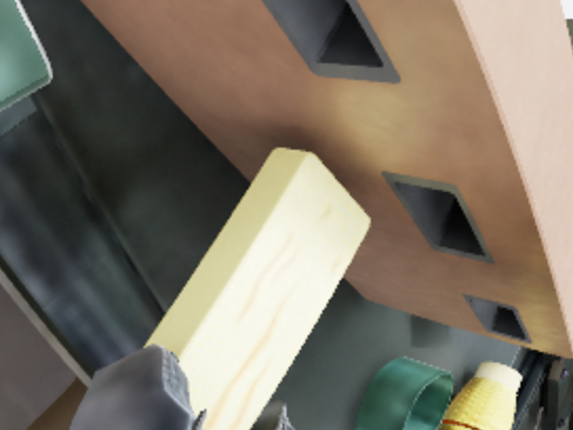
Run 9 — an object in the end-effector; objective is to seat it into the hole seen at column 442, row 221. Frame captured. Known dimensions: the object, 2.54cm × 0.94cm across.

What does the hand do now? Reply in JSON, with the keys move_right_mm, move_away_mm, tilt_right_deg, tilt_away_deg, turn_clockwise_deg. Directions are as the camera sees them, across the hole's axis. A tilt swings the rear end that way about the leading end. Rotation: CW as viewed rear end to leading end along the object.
{"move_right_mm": 24.6, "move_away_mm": 8.2, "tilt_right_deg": 2, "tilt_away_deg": 0, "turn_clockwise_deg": 6}

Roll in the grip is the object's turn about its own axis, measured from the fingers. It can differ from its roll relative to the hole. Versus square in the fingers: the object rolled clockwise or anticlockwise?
anticlockwise
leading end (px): (326, 183)
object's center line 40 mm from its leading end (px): (217, 362)
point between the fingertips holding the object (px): (196, 378)
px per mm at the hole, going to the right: 4.7
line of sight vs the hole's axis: 69 deg
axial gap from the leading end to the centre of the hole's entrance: 5.8 mm
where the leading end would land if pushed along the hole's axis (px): (339, 158)
